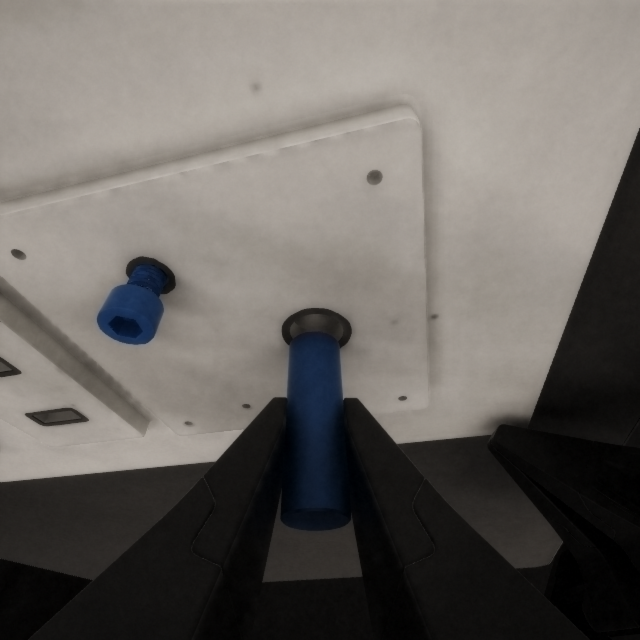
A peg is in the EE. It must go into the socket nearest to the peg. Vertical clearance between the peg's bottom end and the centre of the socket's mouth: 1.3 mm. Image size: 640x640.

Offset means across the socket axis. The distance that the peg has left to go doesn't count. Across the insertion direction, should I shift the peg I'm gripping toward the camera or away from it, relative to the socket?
I should shift it toward the camera.
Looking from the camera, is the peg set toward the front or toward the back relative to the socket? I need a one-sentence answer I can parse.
It is set toward the back.
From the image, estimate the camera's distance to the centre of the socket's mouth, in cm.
11.5 cm
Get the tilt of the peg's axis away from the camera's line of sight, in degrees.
50°
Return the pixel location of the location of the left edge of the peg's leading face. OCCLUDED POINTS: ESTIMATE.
[289, 346]
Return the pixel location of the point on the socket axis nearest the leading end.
[316, 335]
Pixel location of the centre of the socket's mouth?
[316, 332]
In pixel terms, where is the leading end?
[314, 347]
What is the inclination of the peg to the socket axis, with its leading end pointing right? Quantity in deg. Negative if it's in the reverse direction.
-1
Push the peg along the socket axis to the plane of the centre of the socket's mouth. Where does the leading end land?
[314, 343]
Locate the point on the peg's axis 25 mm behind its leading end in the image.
[314, 417]
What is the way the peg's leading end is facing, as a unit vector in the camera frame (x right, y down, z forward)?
[-0.01, -0.72, 0.69]
